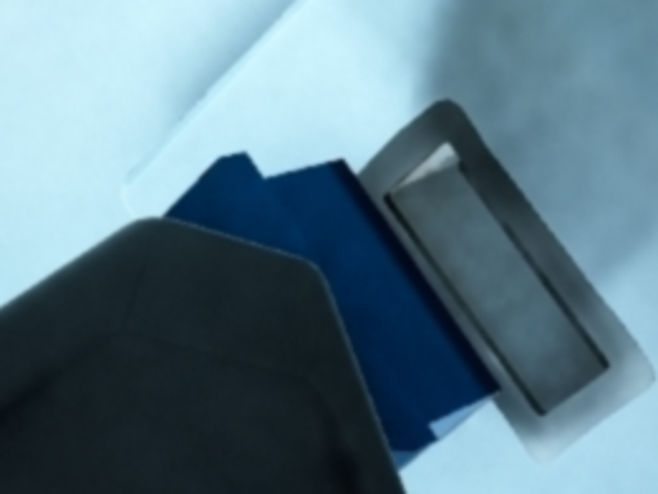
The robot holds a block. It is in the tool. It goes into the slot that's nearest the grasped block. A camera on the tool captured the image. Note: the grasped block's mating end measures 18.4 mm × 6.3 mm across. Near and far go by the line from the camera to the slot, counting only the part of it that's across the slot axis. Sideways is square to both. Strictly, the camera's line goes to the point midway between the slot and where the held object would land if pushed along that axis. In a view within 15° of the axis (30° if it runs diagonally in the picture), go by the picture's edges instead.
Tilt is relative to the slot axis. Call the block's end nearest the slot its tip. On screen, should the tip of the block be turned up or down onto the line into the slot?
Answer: up
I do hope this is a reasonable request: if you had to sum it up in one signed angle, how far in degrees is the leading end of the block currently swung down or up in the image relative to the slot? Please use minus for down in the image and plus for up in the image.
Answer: -5°
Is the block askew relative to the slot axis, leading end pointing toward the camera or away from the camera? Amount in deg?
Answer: Toward, 2°
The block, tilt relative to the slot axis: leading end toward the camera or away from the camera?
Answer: Toward
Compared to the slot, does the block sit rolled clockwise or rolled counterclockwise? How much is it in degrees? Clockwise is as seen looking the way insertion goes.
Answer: Counterclockwise, 2°
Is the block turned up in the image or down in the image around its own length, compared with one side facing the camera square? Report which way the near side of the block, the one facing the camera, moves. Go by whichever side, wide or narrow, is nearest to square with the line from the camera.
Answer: Up
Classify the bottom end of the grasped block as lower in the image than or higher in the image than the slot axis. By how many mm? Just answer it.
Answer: Higher, 2.1 mm
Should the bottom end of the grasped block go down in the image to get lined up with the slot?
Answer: Yes
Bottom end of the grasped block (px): [392, 297]
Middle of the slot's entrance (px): [492, 279]
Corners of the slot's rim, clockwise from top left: [379, 196], [446, 137], [613, 367], [539, 420]
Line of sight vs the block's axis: 39°
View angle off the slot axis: 34°
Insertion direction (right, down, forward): [0.57, -0.21, 0.79]
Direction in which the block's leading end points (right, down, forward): [0.63, -0.15, 0.76]
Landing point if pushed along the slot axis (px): [477, 253]
